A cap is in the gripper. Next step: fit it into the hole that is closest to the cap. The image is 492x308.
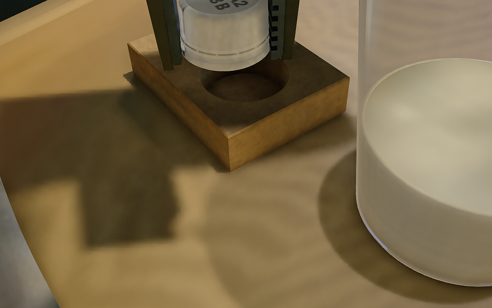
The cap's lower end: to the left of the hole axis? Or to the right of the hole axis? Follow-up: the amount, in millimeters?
6 mm left
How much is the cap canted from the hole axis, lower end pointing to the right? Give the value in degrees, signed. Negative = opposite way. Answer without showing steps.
0
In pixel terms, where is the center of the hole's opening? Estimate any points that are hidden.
(244, 73)
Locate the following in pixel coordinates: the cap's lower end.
(225, 46)
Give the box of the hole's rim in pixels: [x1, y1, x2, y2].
[200, 48, 289, 101]
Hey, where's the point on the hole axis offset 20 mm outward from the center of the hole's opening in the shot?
(242, 25)
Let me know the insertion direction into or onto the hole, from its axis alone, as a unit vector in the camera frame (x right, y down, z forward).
[0.03, 0.72, 0.69]
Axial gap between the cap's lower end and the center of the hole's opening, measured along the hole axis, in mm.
12 mm
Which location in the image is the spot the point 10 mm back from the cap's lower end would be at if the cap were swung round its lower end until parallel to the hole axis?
(224, 21)
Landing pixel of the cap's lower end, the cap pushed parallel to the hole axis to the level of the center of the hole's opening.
(227, 74)
